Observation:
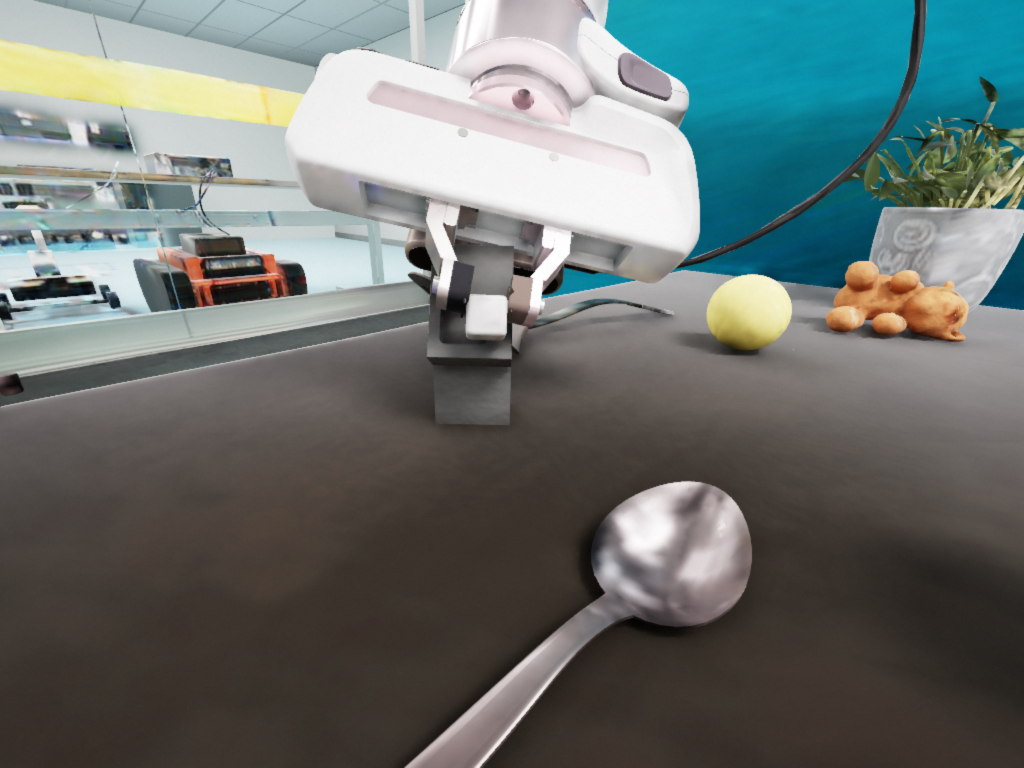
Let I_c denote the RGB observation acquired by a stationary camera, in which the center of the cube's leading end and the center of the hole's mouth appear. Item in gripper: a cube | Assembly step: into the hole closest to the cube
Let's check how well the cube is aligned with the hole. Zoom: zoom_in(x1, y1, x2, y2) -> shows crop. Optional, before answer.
zoom_in(390, 260, 540, 410)
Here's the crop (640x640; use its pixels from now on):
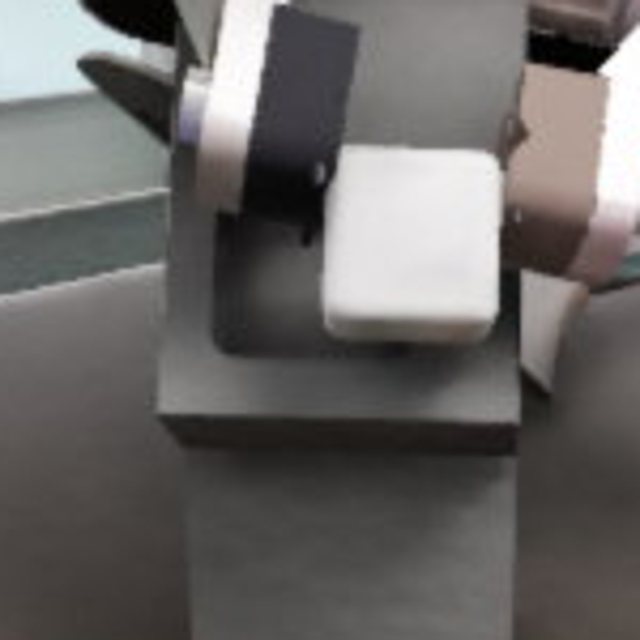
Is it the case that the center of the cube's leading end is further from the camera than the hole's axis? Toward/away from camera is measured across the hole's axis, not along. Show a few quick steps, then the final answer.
Leading end at (408, 263), hole at (315, 260)
Gap along the axis ≈ 3.8 mm
Pushed straight in, it lands at (409, 273)
Its miss has a component of 34.0 px nearer to the camera
Scale that way ≈ 8.25 px/mm
Offset = 34.0 / 8.25 = 4.1 mm
Answer: no
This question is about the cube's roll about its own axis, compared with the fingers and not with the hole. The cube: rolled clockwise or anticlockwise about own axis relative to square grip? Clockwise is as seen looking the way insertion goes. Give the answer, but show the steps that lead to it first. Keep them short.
Across its leading end, its midline runs from (330, 260) to (485, 267)
Square in the fingers, that would run from (331, 249) to (484, 278)
So it's rolled about 8° anticlockwise
Answer: anticlockwise
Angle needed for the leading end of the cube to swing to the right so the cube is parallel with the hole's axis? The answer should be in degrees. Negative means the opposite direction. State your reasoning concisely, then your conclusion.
Leading end at (408, 263)
10 mm back along its center line: (410, 247)
If it were straight, that would be at (404, 236)
The difference has a component of 4.1 px to the right
At about 9.13 px/mm, that's 4.1 / 9.13 = 0.4 mm
Its back end leans asin(0.4 / 10) = 2° that way, so its leading end points to the left
Answer: 2
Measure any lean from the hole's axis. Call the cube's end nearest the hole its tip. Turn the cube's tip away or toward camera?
toward
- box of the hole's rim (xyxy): [209, 160, 419, 360]
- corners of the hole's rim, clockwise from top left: (218, 160), (419, 165), (413, 360), (209, 355)
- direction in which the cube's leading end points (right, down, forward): [-0.09, 0.04, 1.00]
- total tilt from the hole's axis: 8 deg
